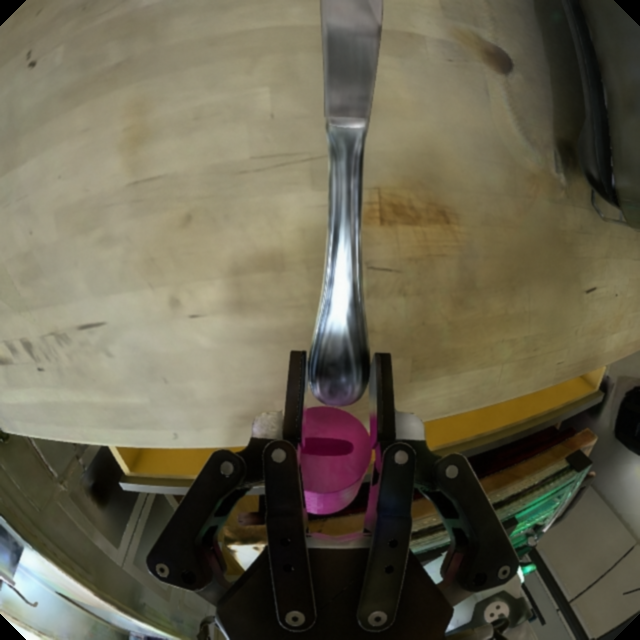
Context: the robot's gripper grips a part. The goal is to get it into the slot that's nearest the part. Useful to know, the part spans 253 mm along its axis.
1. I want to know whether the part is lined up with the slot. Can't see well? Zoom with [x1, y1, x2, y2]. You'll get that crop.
[190, 110, 550, 470]
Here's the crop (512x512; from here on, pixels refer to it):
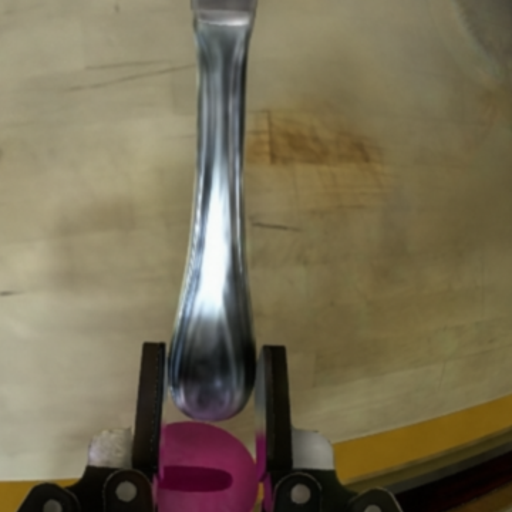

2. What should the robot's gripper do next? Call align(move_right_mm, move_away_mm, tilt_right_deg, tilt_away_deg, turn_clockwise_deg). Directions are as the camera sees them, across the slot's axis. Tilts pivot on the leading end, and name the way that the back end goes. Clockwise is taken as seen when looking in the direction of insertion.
align(-5.7, -13.5, 1, -14, 0)
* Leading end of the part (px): (208, 419)
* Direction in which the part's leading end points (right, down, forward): [-0.01, 0.89, 0.46]
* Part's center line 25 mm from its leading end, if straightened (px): (213, 375)
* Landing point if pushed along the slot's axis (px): (206, 448)
